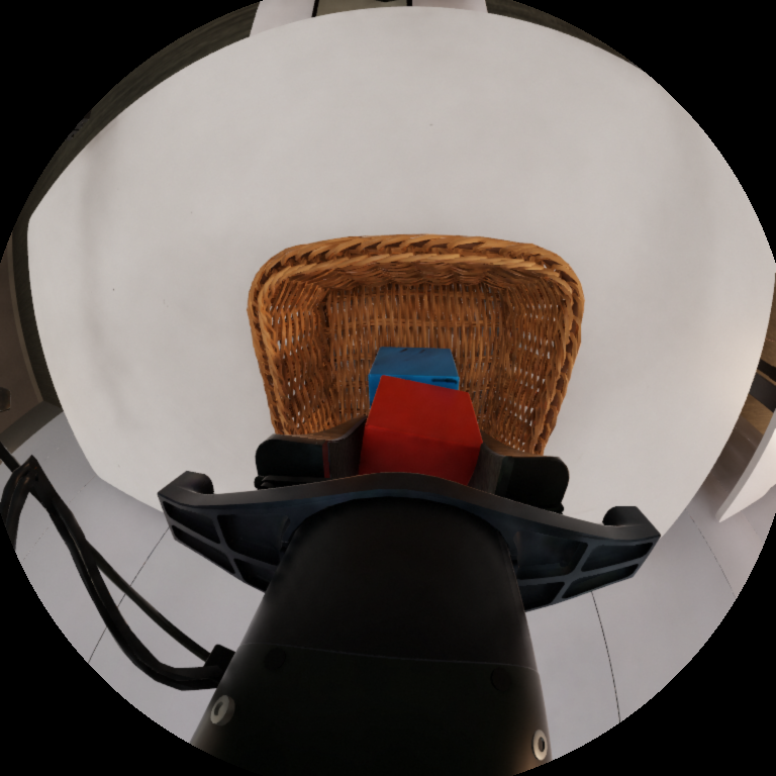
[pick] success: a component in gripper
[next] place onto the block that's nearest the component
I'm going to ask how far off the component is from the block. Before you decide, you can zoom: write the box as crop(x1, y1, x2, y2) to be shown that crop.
crop(320, 290, 500, 470)
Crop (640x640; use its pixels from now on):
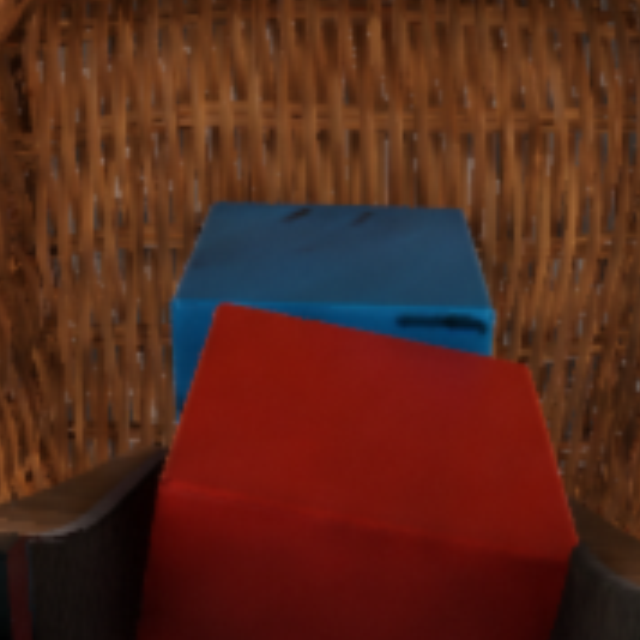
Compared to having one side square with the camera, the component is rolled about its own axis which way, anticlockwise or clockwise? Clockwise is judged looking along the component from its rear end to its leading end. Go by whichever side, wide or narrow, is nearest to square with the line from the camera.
Clockwise
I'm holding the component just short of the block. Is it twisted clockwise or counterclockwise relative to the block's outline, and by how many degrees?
Clockwise, 11 degrees.
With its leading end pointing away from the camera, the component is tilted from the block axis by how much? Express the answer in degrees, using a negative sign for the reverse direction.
0
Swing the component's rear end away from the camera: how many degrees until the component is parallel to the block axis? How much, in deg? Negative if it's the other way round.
0
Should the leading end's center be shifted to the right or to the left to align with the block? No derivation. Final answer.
Left
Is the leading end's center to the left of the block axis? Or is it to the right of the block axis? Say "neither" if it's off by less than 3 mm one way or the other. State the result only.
neither
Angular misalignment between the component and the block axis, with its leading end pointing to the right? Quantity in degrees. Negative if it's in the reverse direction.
0
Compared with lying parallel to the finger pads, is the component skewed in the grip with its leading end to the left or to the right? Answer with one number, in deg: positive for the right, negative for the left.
0
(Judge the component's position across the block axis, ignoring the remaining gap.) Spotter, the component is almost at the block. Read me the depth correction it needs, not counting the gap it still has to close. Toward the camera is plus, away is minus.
+2 mm
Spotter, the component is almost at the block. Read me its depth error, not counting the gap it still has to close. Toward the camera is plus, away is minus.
-2 mm
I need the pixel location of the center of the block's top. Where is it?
[328, 446]
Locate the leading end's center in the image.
[342, 464]
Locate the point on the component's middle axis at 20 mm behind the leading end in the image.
[338, 539]
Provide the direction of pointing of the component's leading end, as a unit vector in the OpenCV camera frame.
[0.11, -0.45, 0.89]
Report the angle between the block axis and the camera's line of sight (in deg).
32°
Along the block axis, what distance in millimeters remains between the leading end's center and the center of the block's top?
1 mm
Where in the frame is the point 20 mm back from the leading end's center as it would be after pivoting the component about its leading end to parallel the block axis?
[339, 538]
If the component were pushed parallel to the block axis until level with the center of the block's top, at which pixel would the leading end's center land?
[342, 459]
